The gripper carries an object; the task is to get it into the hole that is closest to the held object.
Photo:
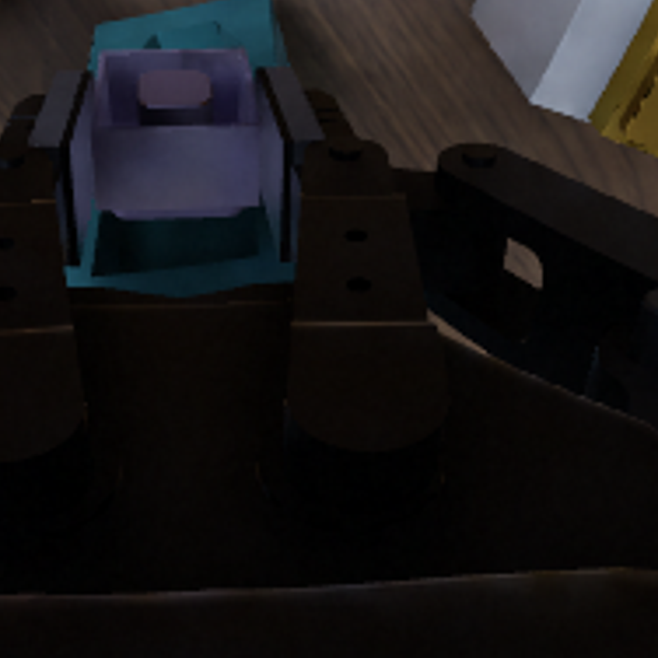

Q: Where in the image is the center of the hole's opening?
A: (175, 204)
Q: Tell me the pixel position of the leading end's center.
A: (177, 180)
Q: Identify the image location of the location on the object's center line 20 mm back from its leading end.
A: (174, 102)
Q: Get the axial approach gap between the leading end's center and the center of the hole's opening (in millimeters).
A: 7.3 mm
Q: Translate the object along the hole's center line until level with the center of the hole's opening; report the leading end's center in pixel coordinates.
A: (186, 201)
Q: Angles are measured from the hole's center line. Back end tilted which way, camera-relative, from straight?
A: Away from the camera.
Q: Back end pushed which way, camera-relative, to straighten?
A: Toward the camera.
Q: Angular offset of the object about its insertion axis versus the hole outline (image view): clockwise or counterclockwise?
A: counterclockwise
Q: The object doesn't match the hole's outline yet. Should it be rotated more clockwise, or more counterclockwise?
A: It should be rotated more clockwise.
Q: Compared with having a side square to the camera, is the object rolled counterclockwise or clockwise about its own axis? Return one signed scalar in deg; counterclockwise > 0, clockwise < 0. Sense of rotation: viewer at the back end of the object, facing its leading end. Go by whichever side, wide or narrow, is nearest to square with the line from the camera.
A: 0.2
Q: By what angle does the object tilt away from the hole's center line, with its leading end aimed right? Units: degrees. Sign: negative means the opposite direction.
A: -16.8
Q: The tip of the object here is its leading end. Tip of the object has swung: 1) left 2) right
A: 1
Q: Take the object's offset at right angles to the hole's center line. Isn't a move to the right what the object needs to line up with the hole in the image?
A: No
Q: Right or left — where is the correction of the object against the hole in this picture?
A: Left
